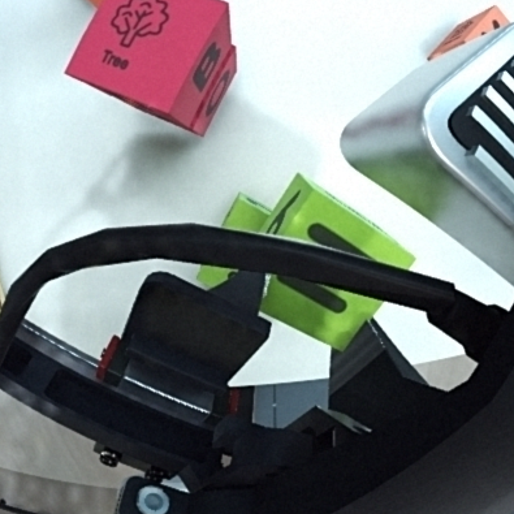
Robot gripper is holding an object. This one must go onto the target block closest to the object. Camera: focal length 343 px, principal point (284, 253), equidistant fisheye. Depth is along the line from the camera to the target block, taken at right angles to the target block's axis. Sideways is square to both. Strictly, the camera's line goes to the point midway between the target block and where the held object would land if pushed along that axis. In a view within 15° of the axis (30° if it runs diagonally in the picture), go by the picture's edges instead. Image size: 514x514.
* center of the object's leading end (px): (311, 239)
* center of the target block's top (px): (257, 261)
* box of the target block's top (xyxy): [195, 197, 321, 319]
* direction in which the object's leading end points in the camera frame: [-0.08, -0.35, 0.94]
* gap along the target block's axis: 9.0 mm
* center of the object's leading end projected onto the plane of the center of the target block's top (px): (308, 235)

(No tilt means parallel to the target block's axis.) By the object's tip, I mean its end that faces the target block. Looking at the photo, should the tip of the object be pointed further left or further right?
It should be pointed further left.

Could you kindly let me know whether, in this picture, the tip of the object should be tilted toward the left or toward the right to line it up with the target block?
The tip should be tilted toward the left.

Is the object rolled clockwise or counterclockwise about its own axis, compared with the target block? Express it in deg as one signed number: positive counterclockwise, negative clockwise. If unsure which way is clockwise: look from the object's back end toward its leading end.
-1.4
